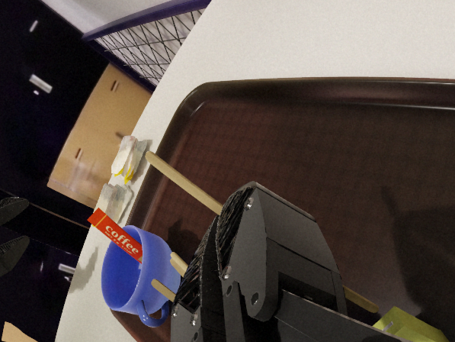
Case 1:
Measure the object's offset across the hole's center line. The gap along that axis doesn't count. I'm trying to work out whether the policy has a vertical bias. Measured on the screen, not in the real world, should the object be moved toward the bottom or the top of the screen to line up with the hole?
Bottom

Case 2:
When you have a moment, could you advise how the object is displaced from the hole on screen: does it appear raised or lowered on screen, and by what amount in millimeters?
Raised, 5.3 mm

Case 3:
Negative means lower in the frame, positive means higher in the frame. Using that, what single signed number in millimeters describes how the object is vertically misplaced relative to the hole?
+5.3 mm

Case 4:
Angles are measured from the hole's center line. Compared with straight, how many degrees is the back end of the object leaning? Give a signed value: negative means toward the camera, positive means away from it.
+10°

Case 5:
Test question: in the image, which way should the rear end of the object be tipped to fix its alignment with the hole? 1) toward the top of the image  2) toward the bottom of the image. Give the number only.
2

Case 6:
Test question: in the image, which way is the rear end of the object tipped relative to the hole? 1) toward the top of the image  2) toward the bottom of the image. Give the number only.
1

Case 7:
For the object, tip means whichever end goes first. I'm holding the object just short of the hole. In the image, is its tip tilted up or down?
Down
